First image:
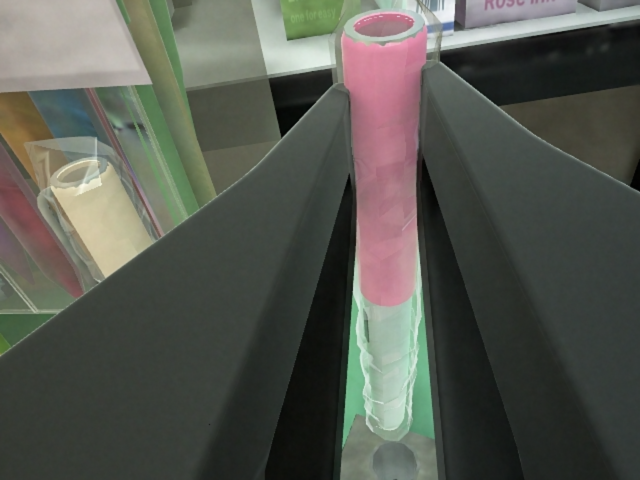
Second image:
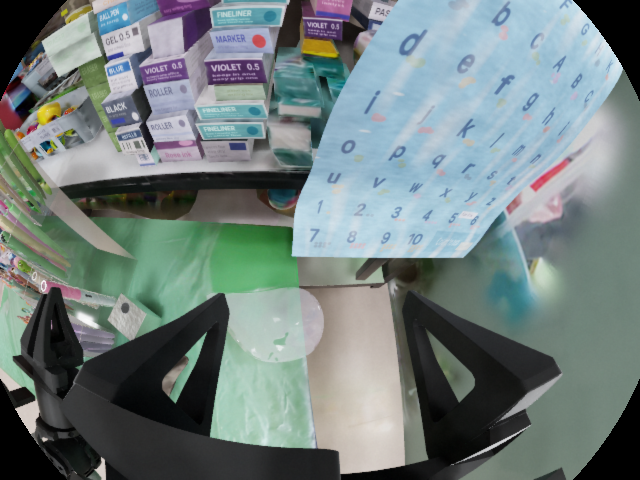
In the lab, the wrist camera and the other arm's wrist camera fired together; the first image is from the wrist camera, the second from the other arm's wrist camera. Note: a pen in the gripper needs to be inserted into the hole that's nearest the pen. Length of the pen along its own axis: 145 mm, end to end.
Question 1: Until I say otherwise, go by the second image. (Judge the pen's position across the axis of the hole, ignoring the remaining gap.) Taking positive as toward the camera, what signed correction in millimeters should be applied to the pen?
+1 mm

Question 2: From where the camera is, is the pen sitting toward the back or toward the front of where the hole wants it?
back

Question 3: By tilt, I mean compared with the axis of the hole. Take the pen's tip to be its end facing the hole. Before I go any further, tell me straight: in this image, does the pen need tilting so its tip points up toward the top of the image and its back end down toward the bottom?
No

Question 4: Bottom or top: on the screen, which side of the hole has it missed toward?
top

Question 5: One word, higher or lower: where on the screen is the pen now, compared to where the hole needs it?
higher

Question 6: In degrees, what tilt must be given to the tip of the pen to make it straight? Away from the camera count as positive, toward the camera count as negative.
-2°

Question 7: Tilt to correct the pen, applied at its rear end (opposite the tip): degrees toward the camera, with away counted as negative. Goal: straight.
-2°
